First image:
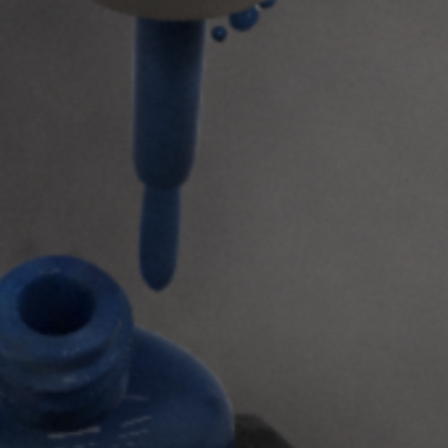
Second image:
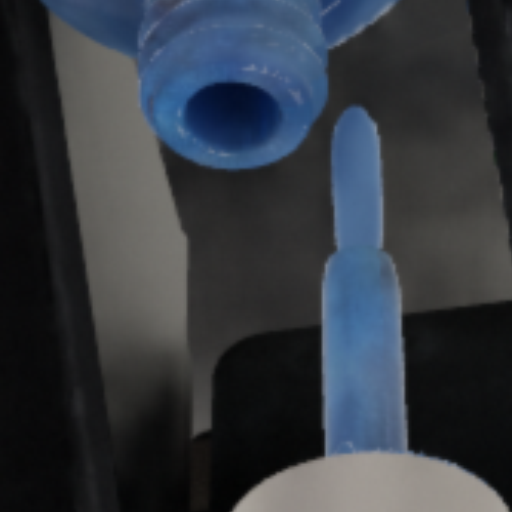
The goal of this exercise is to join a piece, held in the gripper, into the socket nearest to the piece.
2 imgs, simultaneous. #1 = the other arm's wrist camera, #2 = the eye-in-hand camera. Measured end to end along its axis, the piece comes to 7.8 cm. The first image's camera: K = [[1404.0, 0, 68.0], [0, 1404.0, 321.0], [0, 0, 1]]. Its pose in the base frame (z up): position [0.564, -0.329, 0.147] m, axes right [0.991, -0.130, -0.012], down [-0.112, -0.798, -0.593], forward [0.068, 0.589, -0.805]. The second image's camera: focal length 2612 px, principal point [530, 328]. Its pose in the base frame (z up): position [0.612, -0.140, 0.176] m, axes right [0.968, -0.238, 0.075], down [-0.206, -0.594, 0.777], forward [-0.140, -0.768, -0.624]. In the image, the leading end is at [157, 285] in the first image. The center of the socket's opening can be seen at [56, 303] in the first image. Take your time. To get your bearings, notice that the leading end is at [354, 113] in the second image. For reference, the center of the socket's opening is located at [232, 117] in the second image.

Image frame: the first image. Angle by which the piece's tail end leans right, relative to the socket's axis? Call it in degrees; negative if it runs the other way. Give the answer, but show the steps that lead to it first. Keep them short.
Leading end at [157, 285]
20 mm back along its center line: [166, 104]
If it were straight, that would be at [168, 108]
The difference has a component of 2.0 px left
At about 14.36 px/mm, that's 2.0 / 14.36 = 0.1 mm
Its tail end leans asin(0.1 / 20) = 0° that way
=> 0
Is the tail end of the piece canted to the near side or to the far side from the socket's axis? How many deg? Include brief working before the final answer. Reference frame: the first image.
If it were straight, the piece would be seen about 38° from end-on
It's seen about 39° from end-on
Its tail end leans 39 - 38 = 1° to the far side, so its leading end points to the near side
=> 1° to the far side
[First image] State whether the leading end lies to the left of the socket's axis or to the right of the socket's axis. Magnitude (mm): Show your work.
Leading end at [157, 285], socket at [56, 303]
Gap along the axis ≈ 1.7 mm
Pushed straight in, it lands at [156, 297]
Its miss has a component of 100.5 px right
Scale that way ≈ 12.2 px/mm
Offset = 100.5 / 12.2 = 8.2 mm
=> 8.2 mm right
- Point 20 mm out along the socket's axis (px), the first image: [50, 132]
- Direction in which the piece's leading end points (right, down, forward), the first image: [0.02, 0.61, 0.79]
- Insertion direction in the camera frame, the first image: [0.01, 0.59, 0.81]
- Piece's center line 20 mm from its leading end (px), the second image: [362, 347]
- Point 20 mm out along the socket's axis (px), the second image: [233, 352]
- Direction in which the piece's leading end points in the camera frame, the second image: [-0.07, -0.76, 0.64]
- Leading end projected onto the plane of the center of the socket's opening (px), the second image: [354, 95]
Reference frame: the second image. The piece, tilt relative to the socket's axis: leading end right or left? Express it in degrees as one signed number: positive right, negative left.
1
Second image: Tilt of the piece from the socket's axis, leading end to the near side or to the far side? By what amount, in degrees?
1° to the far side
